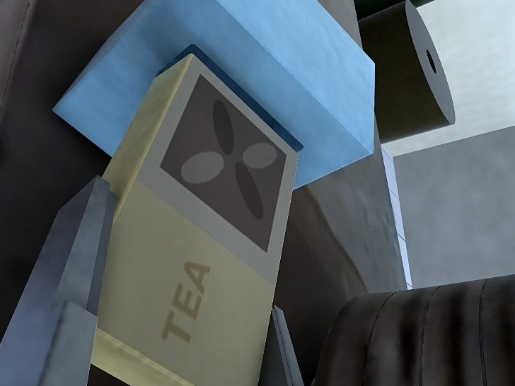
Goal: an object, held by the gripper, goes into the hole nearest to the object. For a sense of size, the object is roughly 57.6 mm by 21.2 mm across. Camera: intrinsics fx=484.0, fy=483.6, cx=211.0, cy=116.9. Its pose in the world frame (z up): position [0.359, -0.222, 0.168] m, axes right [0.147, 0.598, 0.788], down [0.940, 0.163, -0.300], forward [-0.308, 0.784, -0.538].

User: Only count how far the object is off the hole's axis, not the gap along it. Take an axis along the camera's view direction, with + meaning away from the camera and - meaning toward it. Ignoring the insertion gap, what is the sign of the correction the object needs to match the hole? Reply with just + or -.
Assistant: +
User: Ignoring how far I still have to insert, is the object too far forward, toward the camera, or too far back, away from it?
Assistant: It's too far forward.
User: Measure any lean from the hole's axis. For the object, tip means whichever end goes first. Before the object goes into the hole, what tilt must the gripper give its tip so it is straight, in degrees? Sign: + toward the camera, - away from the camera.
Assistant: -4°
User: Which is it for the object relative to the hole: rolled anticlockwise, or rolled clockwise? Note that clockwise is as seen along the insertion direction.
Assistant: clockwise
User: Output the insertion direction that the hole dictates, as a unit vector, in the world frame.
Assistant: [-0.79, 0.62, 0.00]
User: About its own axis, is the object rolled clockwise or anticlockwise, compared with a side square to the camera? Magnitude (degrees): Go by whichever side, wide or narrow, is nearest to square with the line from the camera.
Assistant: 33° clockwise
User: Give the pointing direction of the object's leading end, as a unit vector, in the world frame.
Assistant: [-0.82, 0.58, 0.04]
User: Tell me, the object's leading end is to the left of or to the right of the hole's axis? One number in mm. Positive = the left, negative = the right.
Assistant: 0.0
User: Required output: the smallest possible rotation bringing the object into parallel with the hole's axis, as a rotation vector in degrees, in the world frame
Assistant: [-1, -2, -3]
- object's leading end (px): (228, 117)
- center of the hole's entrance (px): (230, 112)
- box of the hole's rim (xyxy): [153, 42, 306, 171]
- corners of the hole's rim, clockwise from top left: (153, 76), (192, 42), (306, 148), (261, 171)
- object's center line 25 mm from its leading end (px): (211, 169)
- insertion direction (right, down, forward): [0.25, -0.64, 0.73]
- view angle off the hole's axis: 42°
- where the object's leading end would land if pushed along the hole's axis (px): (233, 104)
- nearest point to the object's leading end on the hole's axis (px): (225, 125)
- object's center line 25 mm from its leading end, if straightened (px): (211, 165)
